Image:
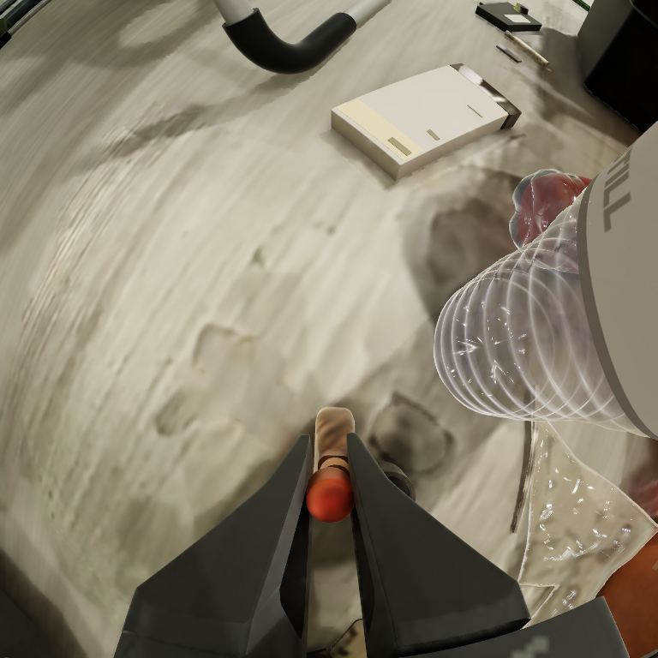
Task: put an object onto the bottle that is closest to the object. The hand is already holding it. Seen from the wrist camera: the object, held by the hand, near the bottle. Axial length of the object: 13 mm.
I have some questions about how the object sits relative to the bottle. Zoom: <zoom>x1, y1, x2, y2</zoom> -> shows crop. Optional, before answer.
<zoom>270, 440, 370, 540</zoom>
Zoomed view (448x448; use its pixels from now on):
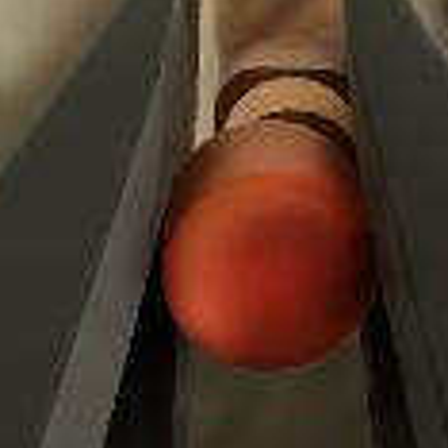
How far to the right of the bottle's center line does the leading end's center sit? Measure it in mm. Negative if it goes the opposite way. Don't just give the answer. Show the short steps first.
Leading end at (268, 210), bottle at (292, 179)
Gap along the axis ≈ 0.4 mm
Pushed straight on, it lands at (268, 208)
Its miss has a component of 24.2 px left
Scale that way ≈ 15.94 px/mm
Offset = 24.2 / 15.94 = 1.5 mm
Final answer: -1.5
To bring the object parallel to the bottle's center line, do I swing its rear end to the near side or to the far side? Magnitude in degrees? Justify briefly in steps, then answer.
Leading end at (268, 210)
10 mm back along its center line: (269, 261)
If it were straight, that would be at (267, 262)
The difference has a component of 0.5 px to the near side
At about 16.21 px/mm, that's 0.5 / 16.21 = 0.0 mm
Its rear end leans asin(0.0 / 10) = 0° that way
Final answer: 0°
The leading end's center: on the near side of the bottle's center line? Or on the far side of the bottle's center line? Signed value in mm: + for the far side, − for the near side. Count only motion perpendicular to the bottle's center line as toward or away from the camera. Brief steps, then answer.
Leading end at (268, 210), bottle at (292, 179)
Gap along the axis ≈ 0.4 mm
Pushed straight on, it lands at (268, 208)
Its miss has a component of 28.7 px to the far side
Scale that way ≈ 14.85 px/mm
Offset = 28.7 / 14.85 = 1.9 mm
Final answer: +1.9
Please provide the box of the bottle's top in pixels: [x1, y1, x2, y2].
[217, 109, 365, 247]
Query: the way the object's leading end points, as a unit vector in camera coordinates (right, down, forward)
[0.00, 0.16, 0.99]
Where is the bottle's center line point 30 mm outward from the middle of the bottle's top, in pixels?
(299, 365)
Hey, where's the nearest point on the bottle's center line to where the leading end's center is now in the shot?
(292, 181)
